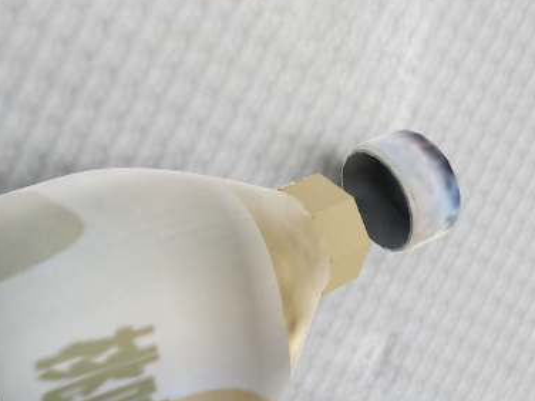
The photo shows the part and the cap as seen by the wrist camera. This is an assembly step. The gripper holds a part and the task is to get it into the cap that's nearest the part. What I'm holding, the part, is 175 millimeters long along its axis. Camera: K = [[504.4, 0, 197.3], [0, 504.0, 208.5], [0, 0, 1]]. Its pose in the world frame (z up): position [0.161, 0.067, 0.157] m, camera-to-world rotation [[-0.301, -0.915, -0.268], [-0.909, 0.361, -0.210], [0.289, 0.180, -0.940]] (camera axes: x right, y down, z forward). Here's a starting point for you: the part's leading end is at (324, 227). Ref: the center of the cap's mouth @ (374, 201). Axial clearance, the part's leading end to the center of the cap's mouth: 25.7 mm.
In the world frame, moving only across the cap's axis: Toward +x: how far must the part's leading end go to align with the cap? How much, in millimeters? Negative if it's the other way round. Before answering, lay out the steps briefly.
Move toward the bottom of the picture ≈ -1.3 mm, along [-0.92, 0.00, 0.40]
Move further from the camera ≈ 15.8 mm, along [-0.40, 0.00, -0.92]
x: -1.3 × -0.92 + 15.8 × -0.4 = -5.1 mm
Final answer: -5.1
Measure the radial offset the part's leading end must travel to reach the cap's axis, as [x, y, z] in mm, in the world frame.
[-5.1, 0.0, -15.0]
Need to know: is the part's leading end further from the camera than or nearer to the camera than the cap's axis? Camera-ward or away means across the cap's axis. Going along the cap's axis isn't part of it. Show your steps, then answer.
Leading end at (324, 227), cap at (374, 201)
Gap along the axis ≈ 25.7 mm
Pushed straight in, it lands at (404, 193)
Its miss has a component of 30.4 px nearer to the camera
Scale that way ≈ 1.92 px/mm
Offset = 30.4 / 1.92 = 15.8 mm
Final answer: Nearer
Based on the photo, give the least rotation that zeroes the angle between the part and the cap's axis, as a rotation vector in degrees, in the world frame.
[-14, 0, 5]
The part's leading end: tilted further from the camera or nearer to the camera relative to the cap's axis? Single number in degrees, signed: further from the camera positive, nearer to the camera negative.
15
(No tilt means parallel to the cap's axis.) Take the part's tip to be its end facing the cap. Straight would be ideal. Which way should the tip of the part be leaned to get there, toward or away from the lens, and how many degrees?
Toward the lens, 15°
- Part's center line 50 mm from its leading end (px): (159, 303)
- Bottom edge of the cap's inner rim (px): (397, 249)
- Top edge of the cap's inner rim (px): (351, 154)
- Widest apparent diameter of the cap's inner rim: 105 px
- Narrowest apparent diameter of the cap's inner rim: 55 px
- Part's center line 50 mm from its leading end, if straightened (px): (148, 303)
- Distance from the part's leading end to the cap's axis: 15.9 mm
